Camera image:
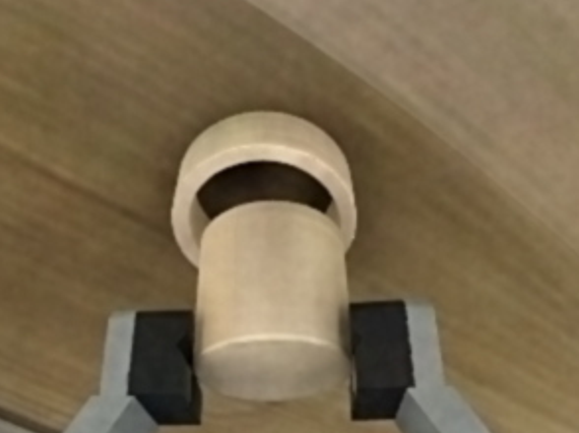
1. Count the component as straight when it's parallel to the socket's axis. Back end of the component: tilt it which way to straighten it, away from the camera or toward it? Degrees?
Toward the camera, 13°
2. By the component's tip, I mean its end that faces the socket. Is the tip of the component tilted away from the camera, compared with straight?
No
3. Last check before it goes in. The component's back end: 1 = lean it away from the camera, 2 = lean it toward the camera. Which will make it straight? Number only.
2
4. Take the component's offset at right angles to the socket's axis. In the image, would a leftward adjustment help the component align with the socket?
Yes
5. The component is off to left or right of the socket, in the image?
Right
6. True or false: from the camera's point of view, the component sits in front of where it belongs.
True
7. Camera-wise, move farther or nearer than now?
Farther
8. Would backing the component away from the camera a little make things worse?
No
